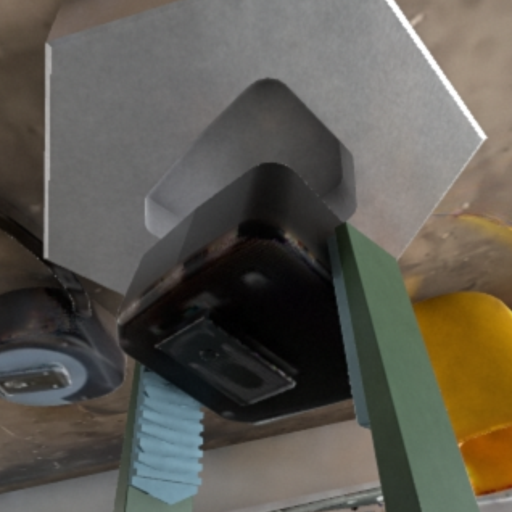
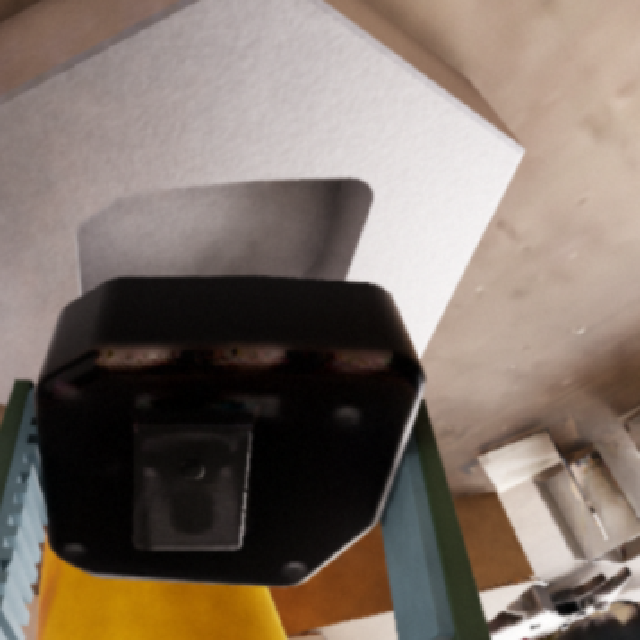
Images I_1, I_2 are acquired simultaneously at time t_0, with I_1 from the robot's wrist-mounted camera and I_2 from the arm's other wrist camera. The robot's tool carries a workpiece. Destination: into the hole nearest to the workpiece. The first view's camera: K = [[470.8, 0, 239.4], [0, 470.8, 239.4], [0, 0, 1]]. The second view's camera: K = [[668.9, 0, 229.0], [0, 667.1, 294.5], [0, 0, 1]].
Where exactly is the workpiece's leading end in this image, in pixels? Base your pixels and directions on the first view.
(261, 280)
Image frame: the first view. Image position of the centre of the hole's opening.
(256, 201)
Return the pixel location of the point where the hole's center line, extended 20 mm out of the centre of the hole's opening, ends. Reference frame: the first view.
(265, 238)
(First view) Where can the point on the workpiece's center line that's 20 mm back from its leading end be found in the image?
(252, 329)
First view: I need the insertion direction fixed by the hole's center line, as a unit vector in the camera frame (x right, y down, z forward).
[-0.12, -0.69, 0.71]
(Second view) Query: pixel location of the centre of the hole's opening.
(218, 284)
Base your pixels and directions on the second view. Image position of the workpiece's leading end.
(217, 392)
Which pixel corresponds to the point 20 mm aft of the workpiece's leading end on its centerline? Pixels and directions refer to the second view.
(217, 455)
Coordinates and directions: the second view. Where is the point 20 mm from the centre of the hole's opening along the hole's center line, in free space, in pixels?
(231, 340)
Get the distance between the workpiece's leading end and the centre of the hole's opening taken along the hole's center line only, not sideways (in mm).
35 mm
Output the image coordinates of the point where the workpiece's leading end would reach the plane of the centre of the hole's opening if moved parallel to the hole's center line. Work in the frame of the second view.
(197, 288)
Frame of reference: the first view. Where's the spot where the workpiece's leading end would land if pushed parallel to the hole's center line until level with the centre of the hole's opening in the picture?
(246, 211)
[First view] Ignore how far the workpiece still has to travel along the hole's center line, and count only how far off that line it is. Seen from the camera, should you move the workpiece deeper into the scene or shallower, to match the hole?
Shallower
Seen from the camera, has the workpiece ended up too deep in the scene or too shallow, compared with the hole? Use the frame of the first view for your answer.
Too deep
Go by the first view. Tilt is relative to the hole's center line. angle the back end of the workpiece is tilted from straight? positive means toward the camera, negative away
+5°
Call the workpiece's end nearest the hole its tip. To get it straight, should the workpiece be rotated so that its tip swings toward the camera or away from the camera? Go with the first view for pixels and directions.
Toward the camera
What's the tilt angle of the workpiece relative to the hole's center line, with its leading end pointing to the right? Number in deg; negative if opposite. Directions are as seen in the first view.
+16
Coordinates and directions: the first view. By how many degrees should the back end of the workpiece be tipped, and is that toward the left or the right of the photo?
16°, toward the right.
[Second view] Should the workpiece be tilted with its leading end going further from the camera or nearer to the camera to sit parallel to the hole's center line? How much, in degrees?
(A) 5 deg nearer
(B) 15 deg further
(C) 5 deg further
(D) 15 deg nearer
D
